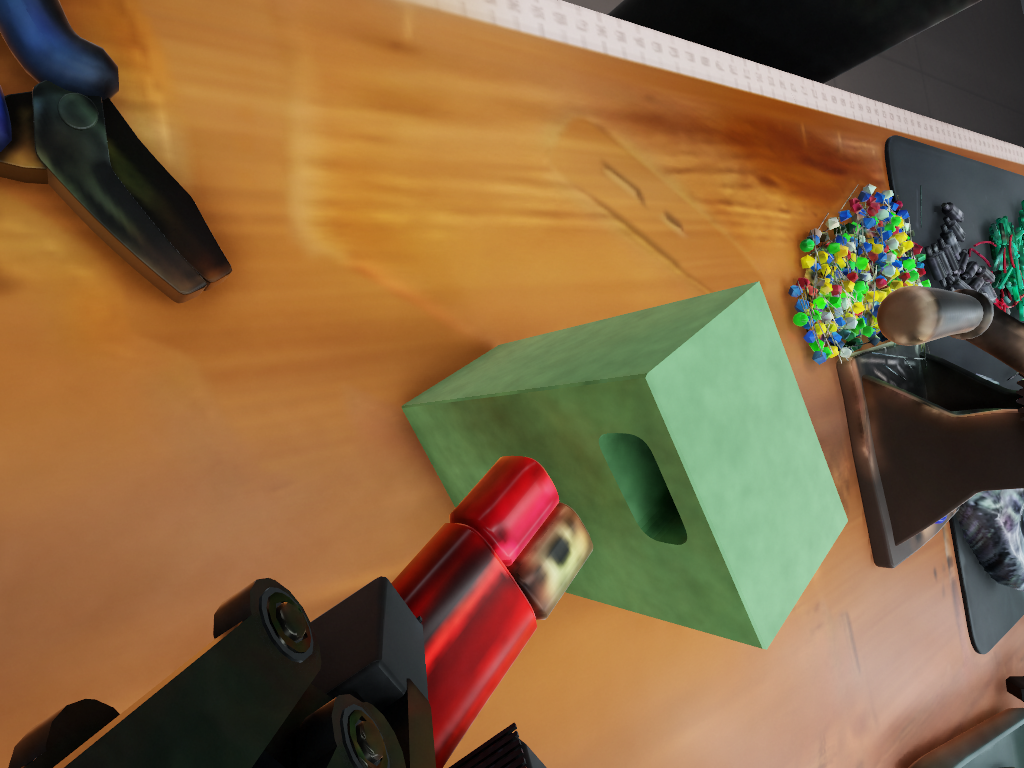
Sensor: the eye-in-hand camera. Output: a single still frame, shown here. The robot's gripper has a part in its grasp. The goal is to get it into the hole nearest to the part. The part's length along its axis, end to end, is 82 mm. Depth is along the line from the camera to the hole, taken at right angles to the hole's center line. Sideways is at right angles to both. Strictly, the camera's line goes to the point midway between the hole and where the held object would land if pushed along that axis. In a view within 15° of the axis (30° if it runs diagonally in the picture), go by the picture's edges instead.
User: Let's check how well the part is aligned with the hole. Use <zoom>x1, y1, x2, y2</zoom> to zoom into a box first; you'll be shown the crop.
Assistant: <zoom>340, 280, 810, 750</zoom>
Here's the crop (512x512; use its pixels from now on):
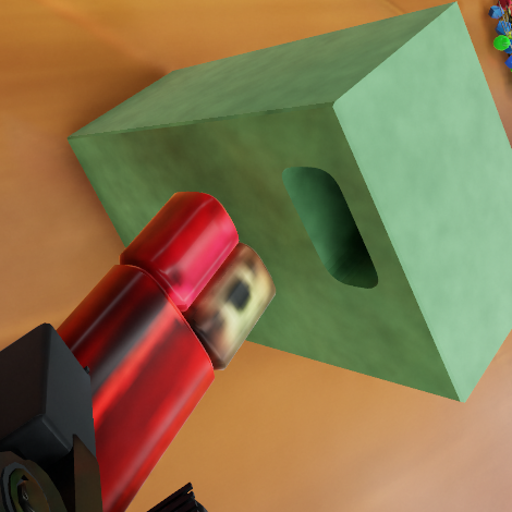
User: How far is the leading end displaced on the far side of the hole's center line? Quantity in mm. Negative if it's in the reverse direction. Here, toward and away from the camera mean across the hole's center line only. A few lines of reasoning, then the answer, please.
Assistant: Leading end at (230, 238), hole at (329, 228)
Gap along the axis ≈ 11.6 mm
Pushed straight in, it lands at (277, 197)
Its miss has a component of 16.3 px to the far side
Scale that way ≈ 3.74 px/mm
Offset = 16.3 / 3.74 = 4.4 mm
Final answer: 4.4
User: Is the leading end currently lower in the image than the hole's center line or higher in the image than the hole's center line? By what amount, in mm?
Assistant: 9.0 mm higher
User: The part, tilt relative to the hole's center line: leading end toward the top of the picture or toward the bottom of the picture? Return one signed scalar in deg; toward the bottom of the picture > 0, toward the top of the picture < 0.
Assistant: -9
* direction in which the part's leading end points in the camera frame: [0.57, -0.57, 0.59]
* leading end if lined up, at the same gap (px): (284, 274)
